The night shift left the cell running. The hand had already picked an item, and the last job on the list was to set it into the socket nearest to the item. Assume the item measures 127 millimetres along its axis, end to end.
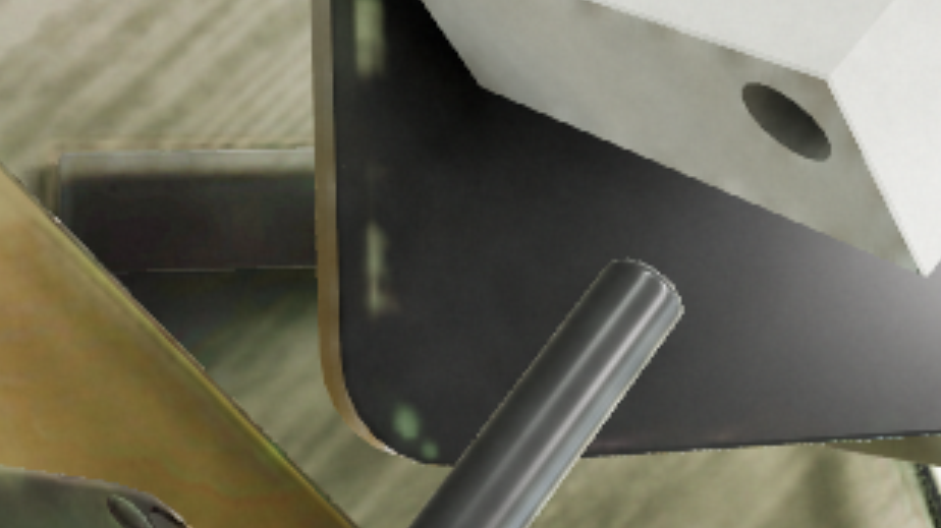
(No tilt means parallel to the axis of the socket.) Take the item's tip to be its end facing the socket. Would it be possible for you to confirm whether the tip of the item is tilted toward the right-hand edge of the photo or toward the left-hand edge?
It is tilted toward the left-hand edge.
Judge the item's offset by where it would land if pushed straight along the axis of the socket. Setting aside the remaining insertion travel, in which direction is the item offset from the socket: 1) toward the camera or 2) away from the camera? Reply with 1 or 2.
1
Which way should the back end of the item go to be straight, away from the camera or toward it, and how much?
Away from the camera, 8 degrees.
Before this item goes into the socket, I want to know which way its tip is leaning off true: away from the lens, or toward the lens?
Away from the lens
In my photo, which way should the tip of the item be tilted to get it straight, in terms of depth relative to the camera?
Toward the camera
